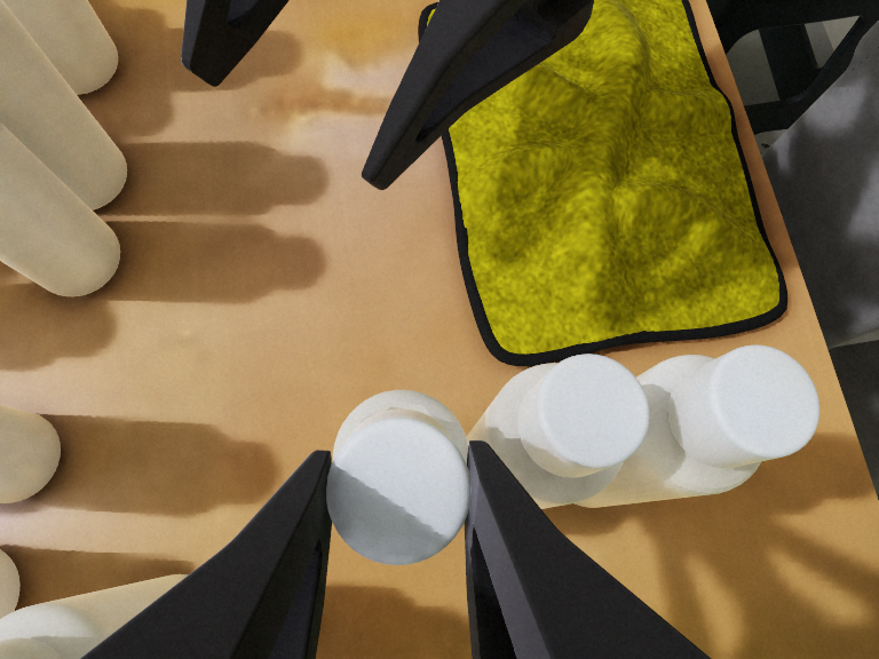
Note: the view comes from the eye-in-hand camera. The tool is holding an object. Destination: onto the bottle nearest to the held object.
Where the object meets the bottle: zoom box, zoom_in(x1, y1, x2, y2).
zoom_in(290, 390, 530, 630)
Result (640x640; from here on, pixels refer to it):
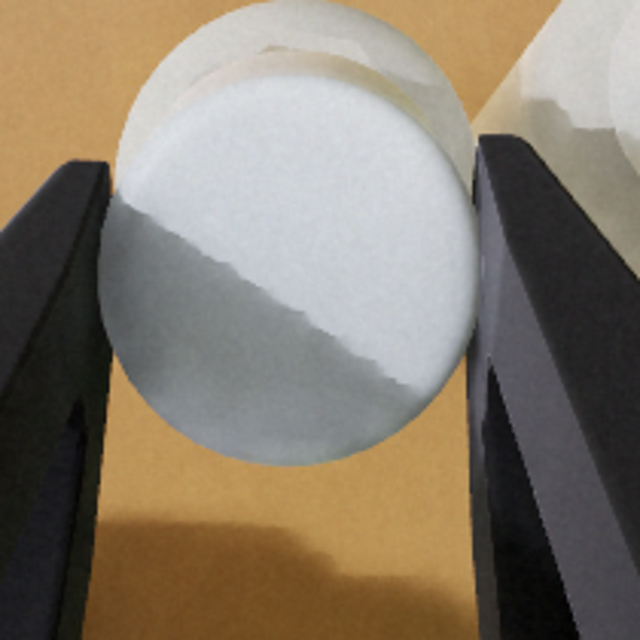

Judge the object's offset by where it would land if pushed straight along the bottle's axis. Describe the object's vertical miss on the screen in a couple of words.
Too far down

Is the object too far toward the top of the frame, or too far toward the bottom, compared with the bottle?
Too far toward the bottom

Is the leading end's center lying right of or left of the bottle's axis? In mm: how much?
0.2 mm right

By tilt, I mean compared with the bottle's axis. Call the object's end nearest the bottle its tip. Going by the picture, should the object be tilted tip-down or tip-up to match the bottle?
tip-down

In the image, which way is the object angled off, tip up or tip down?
Tip up
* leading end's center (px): (294, 214)
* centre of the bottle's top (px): (294, 144)
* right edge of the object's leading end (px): (458, 215)
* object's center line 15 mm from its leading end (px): (292, 250)
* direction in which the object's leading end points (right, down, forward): [-0.05, 0.06, 1.00]
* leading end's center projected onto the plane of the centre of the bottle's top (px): (295, 221)
